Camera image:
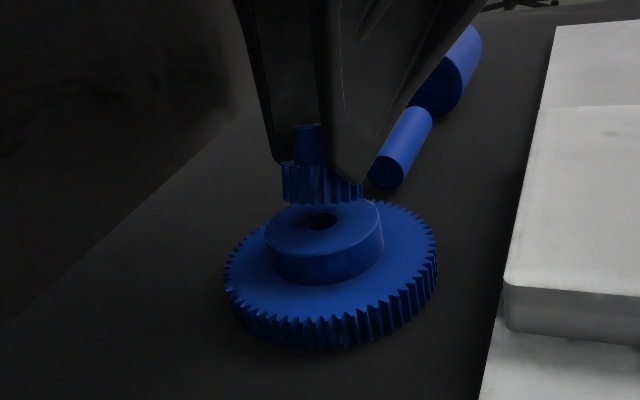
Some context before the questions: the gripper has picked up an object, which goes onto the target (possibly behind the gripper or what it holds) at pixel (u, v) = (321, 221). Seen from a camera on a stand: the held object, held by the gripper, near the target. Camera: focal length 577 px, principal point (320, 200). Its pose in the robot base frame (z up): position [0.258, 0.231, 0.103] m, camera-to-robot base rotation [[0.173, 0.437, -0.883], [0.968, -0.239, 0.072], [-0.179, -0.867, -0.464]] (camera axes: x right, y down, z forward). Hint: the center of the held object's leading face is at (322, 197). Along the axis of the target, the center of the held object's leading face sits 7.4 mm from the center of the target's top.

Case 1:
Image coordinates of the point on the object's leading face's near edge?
(326, 205)
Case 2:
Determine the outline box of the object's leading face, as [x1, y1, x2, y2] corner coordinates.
[283, 190, 362, 205]
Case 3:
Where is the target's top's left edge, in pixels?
(263, 233)
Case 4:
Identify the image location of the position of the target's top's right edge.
(378, 209)
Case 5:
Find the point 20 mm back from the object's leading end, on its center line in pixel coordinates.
(320, 126)
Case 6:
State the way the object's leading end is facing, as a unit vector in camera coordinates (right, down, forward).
[0.03, 0.98, 0.18]
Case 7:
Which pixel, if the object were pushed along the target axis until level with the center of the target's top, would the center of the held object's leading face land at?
(327, 220)
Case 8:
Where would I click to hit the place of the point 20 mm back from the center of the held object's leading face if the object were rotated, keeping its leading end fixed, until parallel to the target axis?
(309, 132)
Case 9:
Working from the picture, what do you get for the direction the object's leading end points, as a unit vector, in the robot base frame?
[0.27, -0.19, -0.94]
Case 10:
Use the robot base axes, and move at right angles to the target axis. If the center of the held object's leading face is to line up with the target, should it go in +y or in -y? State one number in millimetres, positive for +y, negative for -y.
-2
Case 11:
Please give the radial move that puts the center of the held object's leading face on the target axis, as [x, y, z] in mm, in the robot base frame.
[0.0, -1.9, 0.0]
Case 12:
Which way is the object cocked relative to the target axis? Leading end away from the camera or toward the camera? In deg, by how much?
Toward, 16.9°
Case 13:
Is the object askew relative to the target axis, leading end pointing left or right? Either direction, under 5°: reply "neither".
Left
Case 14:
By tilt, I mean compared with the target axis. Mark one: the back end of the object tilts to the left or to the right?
right
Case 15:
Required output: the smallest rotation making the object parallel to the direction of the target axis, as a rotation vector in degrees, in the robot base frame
[11, 16, 0]
